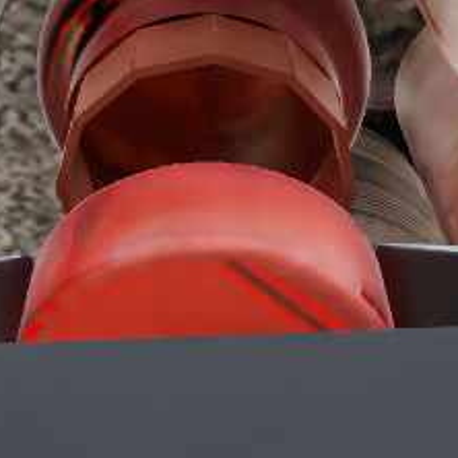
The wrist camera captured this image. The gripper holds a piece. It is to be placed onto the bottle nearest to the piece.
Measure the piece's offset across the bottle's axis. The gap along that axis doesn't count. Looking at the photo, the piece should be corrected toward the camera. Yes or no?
Yes
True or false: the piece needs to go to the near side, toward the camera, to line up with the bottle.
True
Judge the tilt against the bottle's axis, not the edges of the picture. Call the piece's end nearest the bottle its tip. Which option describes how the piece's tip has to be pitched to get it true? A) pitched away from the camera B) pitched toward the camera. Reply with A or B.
A
